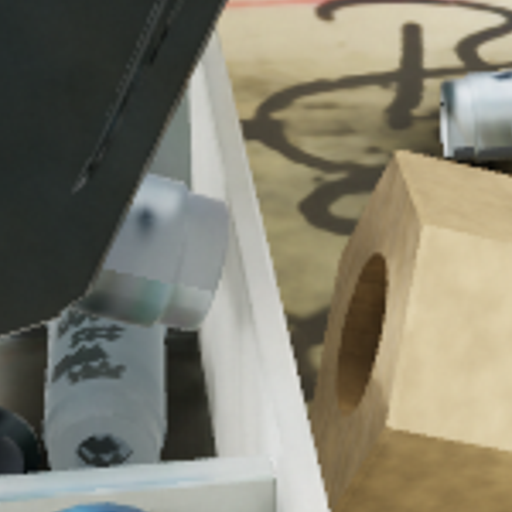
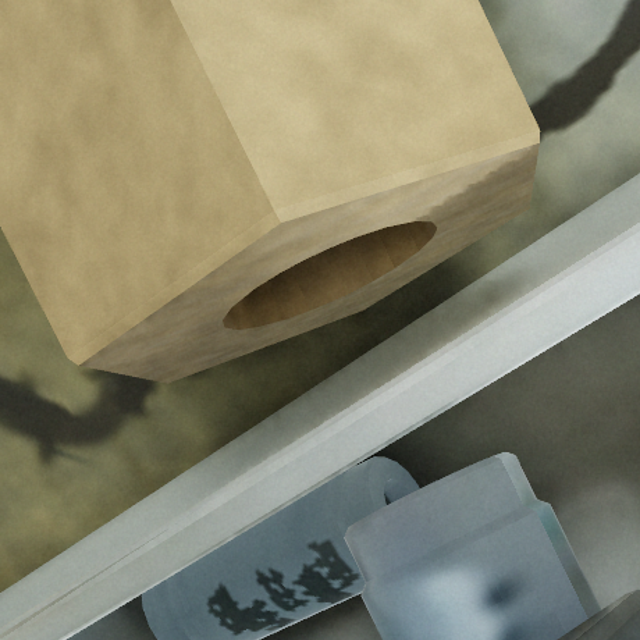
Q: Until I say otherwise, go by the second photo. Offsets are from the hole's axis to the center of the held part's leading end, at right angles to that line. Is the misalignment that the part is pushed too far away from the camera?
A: No

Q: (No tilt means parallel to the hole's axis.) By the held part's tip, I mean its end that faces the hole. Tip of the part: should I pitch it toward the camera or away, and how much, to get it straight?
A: Toward, 3.4°
